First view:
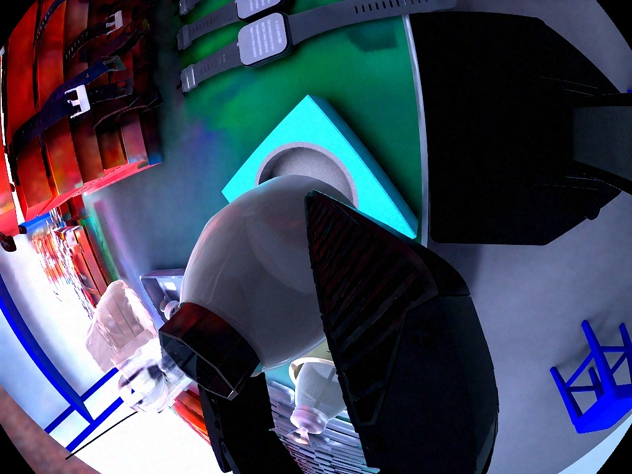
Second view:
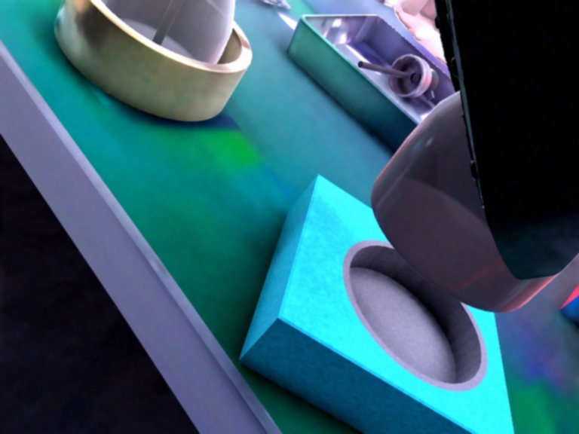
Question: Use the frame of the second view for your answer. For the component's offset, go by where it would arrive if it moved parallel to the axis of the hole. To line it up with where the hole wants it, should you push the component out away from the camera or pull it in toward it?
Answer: Push out
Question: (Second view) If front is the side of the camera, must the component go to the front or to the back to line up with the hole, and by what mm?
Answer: To the back, 18 mm.
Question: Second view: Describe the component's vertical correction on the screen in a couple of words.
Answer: Move it down
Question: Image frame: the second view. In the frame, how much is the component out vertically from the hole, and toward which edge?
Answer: 11 mm, toward the top edge
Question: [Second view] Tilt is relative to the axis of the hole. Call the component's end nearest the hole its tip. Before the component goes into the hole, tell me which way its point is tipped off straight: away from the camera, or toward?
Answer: Away
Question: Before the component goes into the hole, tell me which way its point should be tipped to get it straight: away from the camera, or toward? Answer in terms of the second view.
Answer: Toward
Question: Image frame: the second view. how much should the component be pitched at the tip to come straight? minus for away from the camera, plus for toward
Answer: +2°
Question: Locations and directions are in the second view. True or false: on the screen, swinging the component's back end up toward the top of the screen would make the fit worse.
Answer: True
